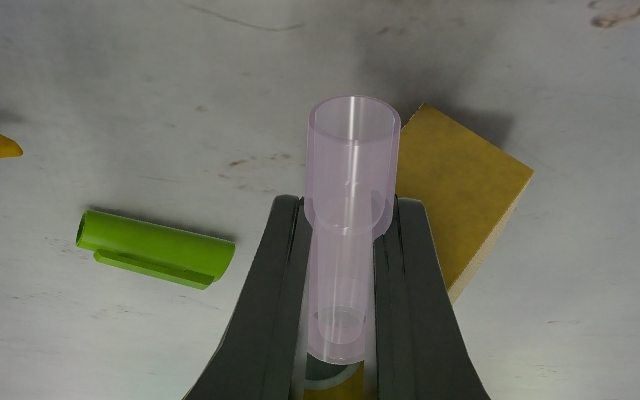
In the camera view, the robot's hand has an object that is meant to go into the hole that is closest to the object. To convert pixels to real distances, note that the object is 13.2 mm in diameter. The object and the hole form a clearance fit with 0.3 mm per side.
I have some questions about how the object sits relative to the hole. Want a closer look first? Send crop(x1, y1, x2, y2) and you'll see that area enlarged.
crop(170, 40, 530, 400)
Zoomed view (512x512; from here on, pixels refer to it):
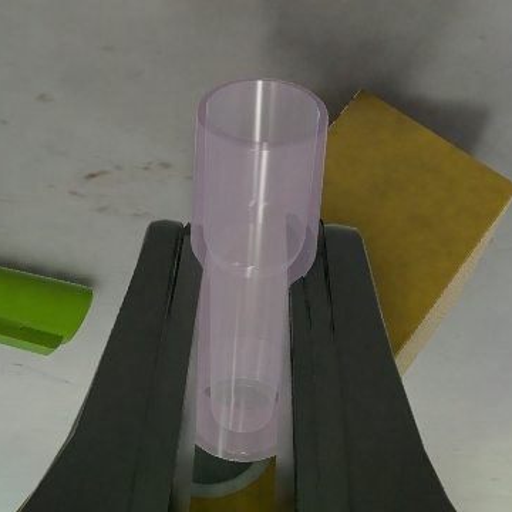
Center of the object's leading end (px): (241,416)
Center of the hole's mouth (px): (207,424)
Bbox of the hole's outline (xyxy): [148, 366, 267, 484]
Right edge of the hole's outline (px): (267,423)
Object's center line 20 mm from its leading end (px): (250,280)
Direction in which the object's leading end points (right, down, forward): [-0.03, 0.78, 0.62]
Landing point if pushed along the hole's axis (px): (241,427)

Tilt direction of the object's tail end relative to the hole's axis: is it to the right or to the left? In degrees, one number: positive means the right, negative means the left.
+2.8

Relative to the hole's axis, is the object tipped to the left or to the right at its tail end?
Right

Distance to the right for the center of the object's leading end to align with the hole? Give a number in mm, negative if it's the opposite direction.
-3.9

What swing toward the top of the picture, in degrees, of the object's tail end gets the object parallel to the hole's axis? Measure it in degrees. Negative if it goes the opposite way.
-28.0

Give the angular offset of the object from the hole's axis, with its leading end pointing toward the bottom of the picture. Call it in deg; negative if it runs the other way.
+28.0
